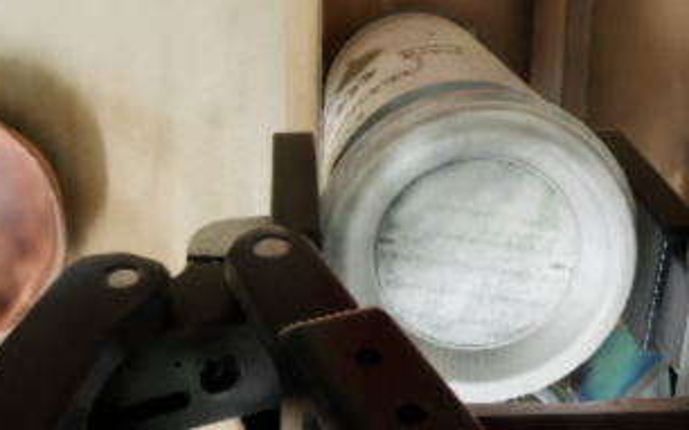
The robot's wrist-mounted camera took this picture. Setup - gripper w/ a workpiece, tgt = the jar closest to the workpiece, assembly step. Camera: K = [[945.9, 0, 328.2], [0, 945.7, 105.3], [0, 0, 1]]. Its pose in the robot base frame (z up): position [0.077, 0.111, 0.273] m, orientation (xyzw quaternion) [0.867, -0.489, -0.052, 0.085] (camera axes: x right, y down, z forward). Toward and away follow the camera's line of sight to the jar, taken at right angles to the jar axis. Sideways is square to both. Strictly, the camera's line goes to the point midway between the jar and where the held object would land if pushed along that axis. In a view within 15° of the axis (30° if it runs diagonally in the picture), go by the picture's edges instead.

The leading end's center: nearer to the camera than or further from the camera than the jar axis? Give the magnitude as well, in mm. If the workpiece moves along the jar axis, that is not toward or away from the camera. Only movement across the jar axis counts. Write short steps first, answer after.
Leading end at (473, 247), jar at (462, 220)
Gap along the axis ≈ 19.0 mm
Pushed straight on, it lands at (457, 209)
Its miss has a component of 11.7 px nearer to the camera
Scale that way ≈ 5.49 px/mm
Offset = 11.7 / 5.49 = 2.1 mm
Final answer: 2.1 mm nearer
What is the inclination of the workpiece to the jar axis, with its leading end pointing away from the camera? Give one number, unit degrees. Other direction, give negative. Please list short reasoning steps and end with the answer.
Leading end at (473, 247)
10 mm back along its center line: (485, 275)
If it were straight, that would be at (483, 271)
The difference has a component of 4.9 px further from the camera
At about 6.56 px/mm, that's 4.9 / 6.56 = 0.7 mm
Its tail end leans asin(0.7 / 10) = 4° that way, so its leading end points nearer to the camera
Final answer: -4
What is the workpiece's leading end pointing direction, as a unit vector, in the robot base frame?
[0.04, 0.07, -1.00]
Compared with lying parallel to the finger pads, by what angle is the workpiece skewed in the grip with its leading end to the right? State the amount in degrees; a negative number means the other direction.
+2
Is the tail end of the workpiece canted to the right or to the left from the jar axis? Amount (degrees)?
0°
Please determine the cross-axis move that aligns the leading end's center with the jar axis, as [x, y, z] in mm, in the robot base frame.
[-1.2, -1.8, 0.0]
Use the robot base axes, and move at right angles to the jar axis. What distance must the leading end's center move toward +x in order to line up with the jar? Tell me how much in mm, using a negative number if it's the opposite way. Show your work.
Move to the right ≈ 0.1 mm, along [0.81, -0.58, 0.00]
Move further from the camera ≈ 2.1 mm, along [-0.58, -0.81, 0.00]
x: 0.1 × 0.81 + 2.1 × -0.58 = -1.1 mm
Final answer: -1.1
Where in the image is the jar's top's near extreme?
(408, 91)
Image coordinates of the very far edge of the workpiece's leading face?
(529, 380)
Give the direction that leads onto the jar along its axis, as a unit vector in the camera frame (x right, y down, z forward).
[0.01, -0.20, 0.98]
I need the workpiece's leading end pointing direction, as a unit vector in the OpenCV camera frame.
[-0.03, -0.26, 0.96]
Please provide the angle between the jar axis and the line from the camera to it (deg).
20
